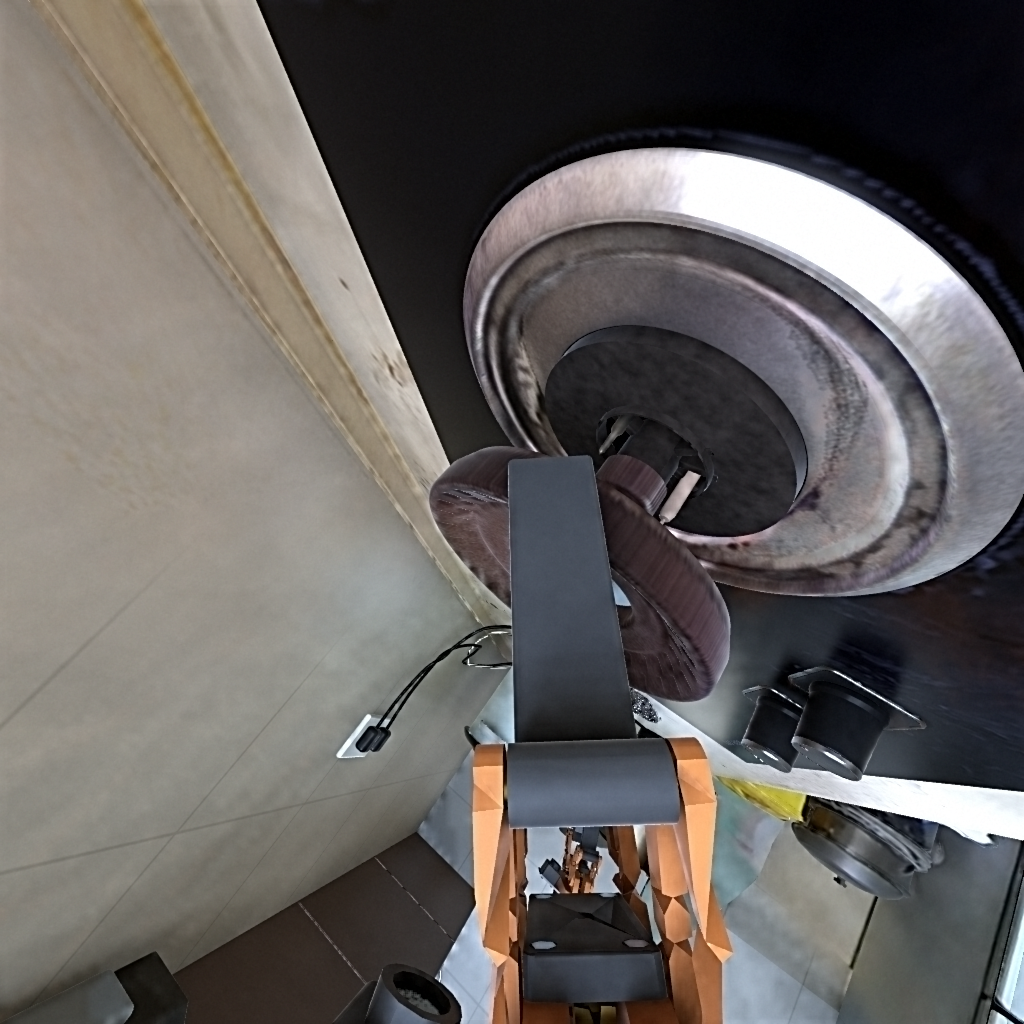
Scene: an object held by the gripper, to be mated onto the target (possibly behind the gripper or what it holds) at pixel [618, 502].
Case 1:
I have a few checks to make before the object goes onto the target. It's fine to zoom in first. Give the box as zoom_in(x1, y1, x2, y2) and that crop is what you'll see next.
zoom_in(320, 330, 770, 780)
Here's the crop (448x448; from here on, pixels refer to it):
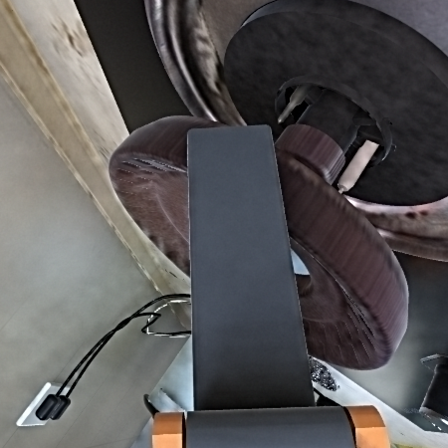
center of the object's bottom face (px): (257, 228)
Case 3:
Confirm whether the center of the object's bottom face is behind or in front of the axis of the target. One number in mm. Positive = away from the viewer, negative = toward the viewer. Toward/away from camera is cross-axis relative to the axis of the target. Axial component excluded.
0.2
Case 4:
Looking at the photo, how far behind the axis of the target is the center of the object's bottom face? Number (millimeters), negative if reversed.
0.2
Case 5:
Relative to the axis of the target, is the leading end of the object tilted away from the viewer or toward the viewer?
away
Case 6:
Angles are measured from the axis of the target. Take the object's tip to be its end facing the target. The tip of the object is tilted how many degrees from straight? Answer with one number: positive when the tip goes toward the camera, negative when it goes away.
-4°
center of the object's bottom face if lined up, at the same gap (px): (257, 228)
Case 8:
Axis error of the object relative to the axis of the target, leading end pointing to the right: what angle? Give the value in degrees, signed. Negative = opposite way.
1
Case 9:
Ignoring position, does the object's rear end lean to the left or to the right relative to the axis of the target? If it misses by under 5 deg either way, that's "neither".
neither
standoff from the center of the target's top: 30.1 mm
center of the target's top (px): (297, 171)
